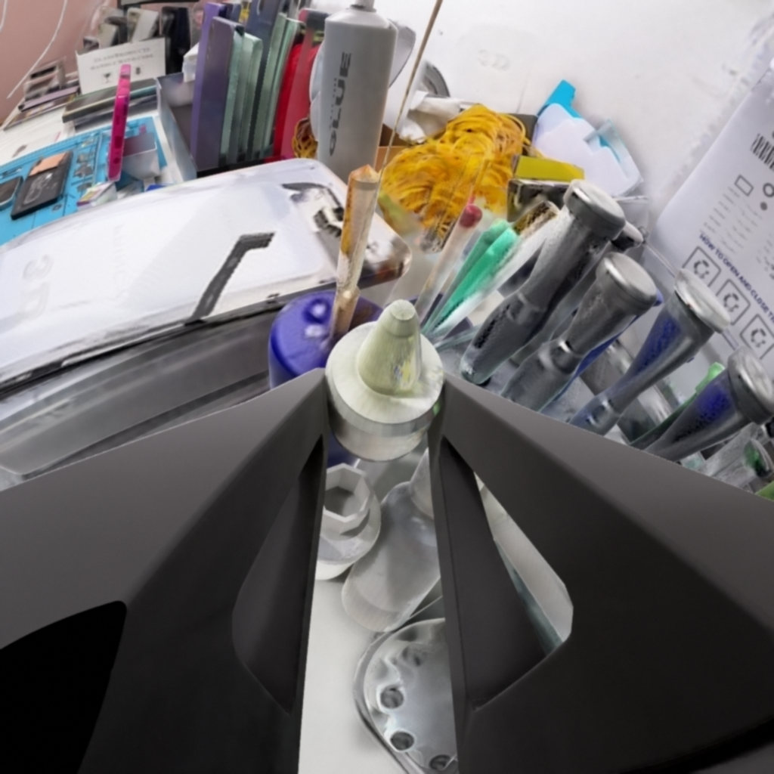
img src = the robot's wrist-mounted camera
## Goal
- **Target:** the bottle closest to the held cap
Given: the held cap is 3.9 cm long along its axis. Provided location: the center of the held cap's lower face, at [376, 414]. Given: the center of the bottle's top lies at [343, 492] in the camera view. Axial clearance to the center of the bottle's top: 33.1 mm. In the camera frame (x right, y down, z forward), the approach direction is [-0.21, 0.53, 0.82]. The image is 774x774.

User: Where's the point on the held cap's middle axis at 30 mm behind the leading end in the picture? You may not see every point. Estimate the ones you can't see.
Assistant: [390, 342]
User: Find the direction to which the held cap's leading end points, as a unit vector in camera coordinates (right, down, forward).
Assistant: [-0.09, 0.44, 0.89]
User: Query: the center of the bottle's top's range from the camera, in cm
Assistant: 11.4 cm
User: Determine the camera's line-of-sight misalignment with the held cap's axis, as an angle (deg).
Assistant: 22.6°
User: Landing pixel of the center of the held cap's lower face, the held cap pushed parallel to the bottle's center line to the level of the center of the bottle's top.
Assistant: [355, 466]
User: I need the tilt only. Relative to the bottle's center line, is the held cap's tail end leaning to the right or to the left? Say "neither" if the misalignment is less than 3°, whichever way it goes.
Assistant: Left
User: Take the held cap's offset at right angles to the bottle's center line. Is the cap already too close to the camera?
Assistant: No
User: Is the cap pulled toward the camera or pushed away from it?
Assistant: pushed
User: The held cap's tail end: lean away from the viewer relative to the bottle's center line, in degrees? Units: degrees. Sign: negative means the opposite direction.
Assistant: -8.4
